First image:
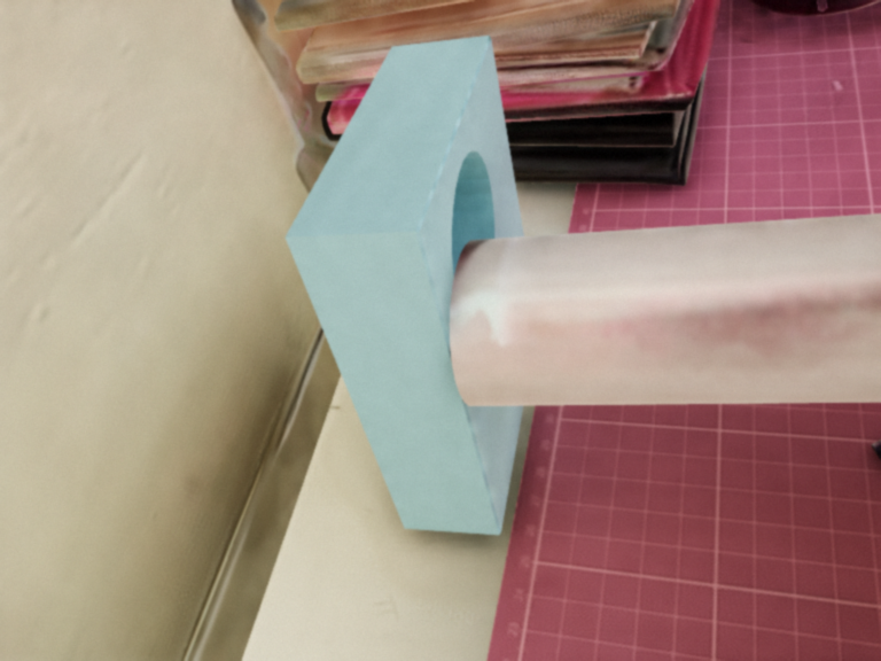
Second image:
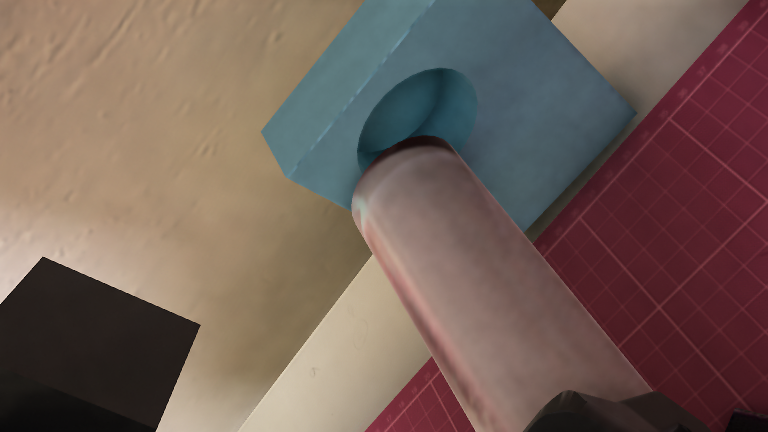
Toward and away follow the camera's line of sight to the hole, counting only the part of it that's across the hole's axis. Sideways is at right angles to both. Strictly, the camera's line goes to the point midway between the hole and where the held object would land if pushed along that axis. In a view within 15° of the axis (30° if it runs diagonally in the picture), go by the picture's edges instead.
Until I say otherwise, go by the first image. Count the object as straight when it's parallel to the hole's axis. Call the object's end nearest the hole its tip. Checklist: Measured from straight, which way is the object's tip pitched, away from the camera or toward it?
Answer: The tip is pitched 2° away from the camera.
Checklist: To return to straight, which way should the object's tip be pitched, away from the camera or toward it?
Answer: The tip should be pitched 2° toward the camera.
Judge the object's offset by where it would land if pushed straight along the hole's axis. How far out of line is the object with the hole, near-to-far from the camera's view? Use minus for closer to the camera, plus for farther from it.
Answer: -7.1 mm
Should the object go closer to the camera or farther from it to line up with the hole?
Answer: Farther
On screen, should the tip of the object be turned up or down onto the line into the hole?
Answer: up
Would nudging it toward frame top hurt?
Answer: No
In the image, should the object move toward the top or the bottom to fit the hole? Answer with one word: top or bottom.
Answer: top
